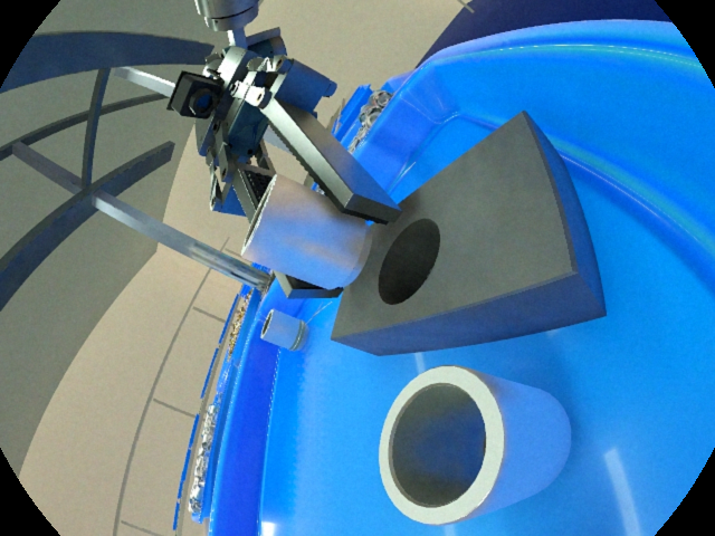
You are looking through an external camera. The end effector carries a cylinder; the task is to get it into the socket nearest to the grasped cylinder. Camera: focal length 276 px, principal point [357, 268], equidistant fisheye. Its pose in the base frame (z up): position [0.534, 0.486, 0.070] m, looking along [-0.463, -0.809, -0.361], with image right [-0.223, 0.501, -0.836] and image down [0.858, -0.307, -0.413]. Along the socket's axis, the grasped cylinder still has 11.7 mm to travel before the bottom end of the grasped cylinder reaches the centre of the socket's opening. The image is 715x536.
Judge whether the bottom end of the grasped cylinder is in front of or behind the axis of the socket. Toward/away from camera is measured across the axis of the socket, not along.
behind

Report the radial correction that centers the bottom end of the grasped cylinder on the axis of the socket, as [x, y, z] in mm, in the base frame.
[0.8, 12.3, 0.0]

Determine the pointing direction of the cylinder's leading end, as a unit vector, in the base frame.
[-0.11, -0.06, -0.99]

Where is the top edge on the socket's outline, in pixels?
[427, 218]

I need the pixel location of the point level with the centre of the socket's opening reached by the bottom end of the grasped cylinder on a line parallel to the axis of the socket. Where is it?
[382, 270]

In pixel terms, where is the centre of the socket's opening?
[406, 260]

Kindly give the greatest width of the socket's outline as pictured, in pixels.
95

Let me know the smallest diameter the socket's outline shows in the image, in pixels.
47

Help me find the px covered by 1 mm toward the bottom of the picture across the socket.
3.5

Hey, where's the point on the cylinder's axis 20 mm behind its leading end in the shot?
[293, 229]

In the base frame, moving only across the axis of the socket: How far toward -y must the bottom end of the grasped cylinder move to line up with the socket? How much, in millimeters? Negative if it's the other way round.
-12.3

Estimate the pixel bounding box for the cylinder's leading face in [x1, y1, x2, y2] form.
[334, 223, 372, 287]

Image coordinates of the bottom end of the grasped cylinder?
[352, 254]

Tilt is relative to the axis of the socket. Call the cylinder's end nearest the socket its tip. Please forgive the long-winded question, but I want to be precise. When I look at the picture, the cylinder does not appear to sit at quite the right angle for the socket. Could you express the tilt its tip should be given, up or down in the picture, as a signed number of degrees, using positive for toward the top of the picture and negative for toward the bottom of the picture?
-3°

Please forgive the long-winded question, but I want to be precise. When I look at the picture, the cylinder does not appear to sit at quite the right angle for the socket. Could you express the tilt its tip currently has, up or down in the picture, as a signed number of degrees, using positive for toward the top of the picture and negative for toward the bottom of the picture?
+3°

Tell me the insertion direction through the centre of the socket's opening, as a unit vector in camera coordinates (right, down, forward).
[0.84, 0.41, 0.36]

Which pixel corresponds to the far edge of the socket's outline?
[387, 251]

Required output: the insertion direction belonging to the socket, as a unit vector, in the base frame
[0.00, 0.00, -1.00]

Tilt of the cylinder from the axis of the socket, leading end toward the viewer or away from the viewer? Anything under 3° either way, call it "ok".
away

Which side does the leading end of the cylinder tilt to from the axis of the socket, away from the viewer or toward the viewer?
away

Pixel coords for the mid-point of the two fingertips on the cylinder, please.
[340, 249]
